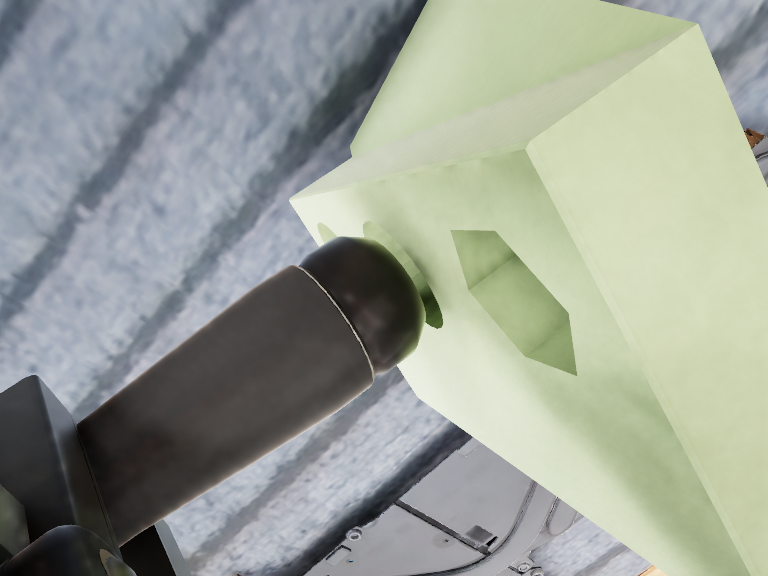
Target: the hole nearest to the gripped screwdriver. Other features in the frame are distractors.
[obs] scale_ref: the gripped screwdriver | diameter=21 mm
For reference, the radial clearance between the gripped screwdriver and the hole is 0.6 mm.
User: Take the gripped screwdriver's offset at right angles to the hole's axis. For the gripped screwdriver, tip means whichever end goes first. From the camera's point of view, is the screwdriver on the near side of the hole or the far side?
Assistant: The near side.
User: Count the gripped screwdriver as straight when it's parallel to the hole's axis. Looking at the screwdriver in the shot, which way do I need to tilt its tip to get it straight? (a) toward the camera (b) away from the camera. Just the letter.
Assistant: a
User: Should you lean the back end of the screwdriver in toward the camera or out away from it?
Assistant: away
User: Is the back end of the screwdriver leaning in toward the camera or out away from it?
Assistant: toward
